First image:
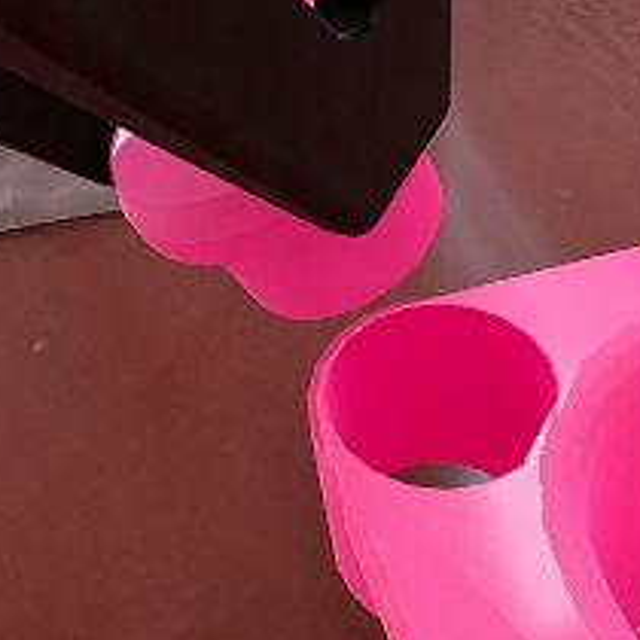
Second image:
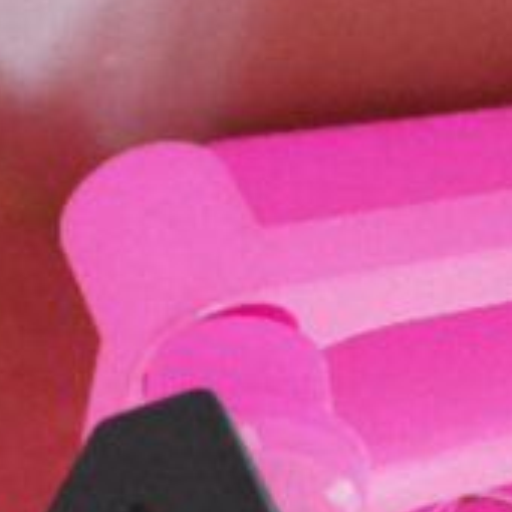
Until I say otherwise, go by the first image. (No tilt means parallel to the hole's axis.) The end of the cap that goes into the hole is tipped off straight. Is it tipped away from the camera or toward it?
away

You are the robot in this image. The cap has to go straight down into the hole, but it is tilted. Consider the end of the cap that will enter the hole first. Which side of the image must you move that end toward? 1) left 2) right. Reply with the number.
1

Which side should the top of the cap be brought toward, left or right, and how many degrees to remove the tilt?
Right, 21°

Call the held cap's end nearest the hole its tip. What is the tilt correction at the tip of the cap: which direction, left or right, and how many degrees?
Left, 21°

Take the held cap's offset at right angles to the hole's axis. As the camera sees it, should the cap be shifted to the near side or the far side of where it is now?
the near side

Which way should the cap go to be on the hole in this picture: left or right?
right

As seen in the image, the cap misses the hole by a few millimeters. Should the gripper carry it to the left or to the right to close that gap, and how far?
To the right, 10 mm
